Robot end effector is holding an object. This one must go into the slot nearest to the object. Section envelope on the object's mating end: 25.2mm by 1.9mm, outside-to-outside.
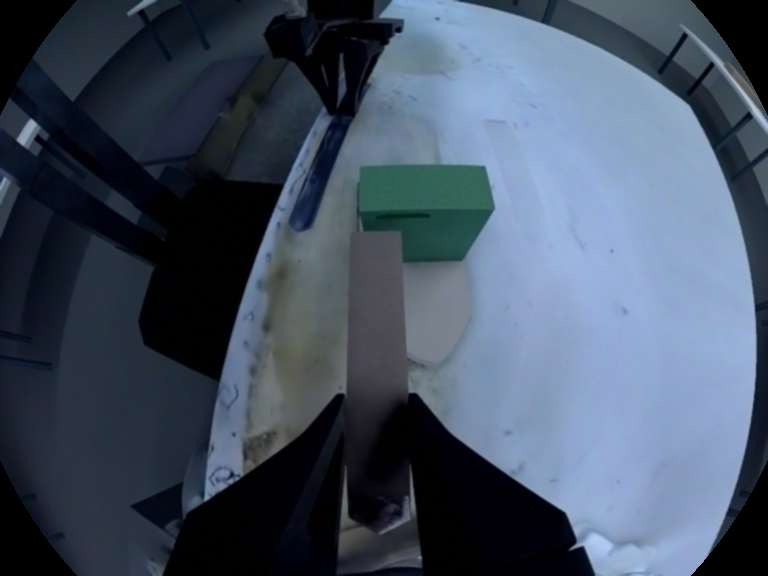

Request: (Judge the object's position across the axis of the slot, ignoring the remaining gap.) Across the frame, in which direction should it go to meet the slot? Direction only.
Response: right
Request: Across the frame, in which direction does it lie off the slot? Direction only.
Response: left
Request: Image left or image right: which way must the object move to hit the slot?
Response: Image right
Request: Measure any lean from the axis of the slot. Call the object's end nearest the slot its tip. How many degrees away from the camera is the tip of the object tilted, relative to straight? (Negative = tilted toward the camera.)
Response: 10°
